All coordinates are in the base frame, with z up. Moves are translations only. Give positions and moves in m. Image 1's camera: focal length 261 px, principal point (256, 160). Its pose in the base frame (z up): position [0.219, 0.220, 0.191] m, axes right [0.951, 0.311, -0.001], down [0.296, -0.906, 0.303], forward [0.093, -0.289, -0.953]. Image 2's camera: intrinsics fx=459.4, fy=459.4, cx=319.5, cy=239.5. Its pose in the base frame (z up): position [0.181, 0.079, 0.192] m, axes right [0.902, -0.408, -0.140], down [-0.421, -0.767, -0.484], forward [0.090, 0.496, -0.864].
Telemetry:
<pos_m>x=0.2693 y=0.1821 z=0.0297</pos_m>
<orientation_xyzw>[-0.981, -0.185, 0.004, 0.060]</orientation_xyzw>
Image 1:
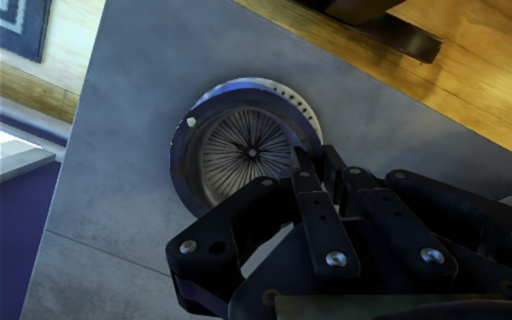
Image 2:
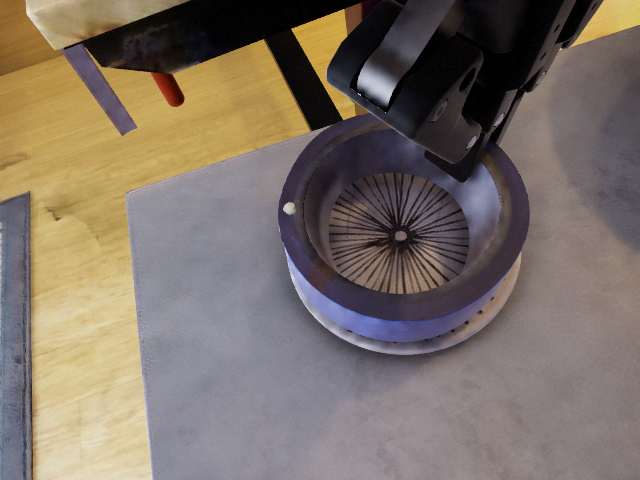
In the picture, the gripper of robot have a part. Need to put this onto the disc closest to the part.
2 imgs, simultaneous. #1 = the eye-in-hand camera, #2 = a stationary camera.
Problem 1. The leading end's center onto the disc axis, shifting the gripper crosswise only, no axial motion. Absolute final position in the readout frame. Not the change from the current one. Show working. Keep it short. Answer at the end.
Now at x=0.2693 y=0.1821 z=0.0297
Move by x=0.0029 y=0.0003 z=0.0000
x: 0.2693 + 0.0029 = 0.2722
y: 0.1821 + 0.0003 = 0.1824
z: 0.0297 + 0.0000 = 0.0297
Final answer: x=0.2722 y=0.1824 z=0.0297
